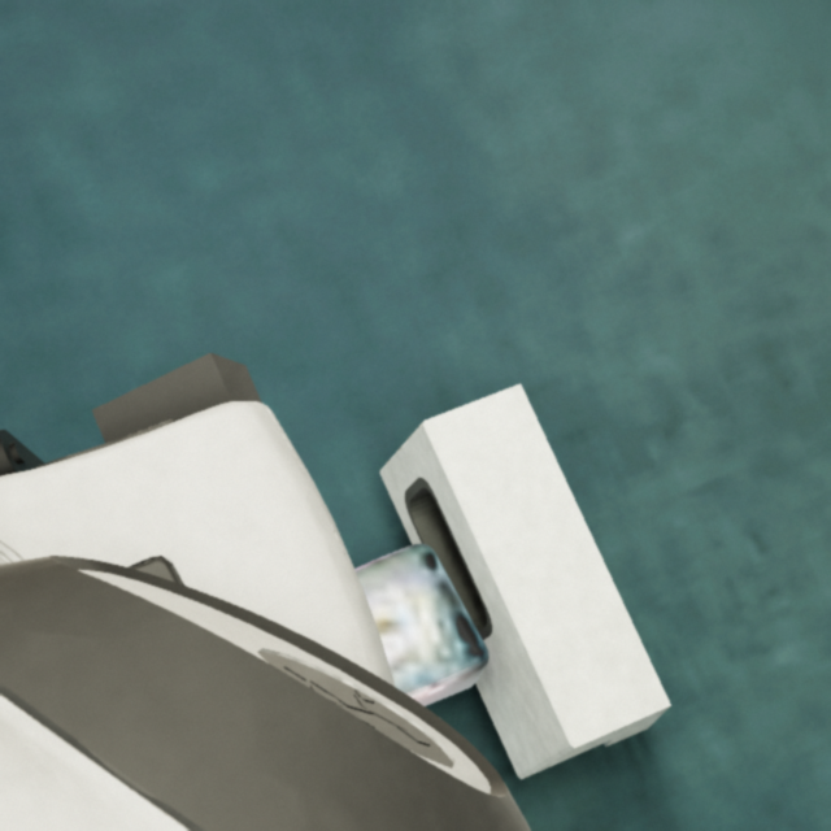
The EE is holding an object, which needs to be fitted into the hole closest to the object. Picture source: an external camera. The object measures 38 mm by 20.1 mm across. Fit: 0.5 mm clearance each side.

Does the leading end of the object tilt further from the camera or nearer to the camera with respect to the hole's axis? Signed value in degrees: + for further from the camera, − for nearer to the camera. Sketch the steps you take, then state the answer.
If it were straight, the object would be seen about 70° from end-on
It's seen about 69° from end-on
Its tail end leans 70 - 69 = 1° nearer to the camera, so its leading end points further from the camera
=> 1

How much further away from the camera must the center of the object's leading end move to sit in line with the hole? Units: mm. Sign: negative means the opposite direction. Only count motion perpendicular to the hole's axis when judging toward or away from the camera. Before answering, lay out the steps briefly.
Leading end at (457, 608), hole at (447, 561)
Gap along the axis ≈ 1.3 mm
Pushed straight in, it lands at (461, 606)
Its miss has a component of 4.1 px further from the camera
Scale that way ≈ 1.33 px/mm
Offset = 4.1 / 1.33 = 3.1 mm
=> -3.1

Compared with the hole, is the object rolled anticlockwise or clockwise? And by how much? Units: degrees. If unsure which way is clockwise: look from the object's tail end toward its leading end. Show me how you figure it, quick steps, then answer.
Across its leading end, its midline runs from (425, 552) to (489, 666)
Matched to the hole, that would run from (428, 547) to (485, 670)
So it's rolled about 11° anticlockwise
=> 11° anticlockwise

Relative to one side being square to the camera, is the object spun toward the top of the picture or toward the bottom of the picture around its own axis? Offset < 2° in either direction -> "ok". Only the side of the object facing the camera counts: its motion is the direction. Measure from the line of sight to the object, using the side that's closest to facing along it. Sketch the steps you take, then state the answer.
Across its leading end, its midline runs from (425, 552) to (489, 666)
Square to the camera, that would run from (430, 546) to (483, 671)
So it's rolled about 17° toward the top of the picture
=> Up
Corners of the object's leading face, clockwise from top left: (431, 538), (496, 653), (482, 678), (419, 565)
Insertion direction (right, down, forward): [0.87, -0.33, 0.35]
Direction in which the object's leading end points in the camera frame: [0.87, -0.34, 0.36]
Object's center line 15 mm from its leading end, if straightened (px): (405, 629)
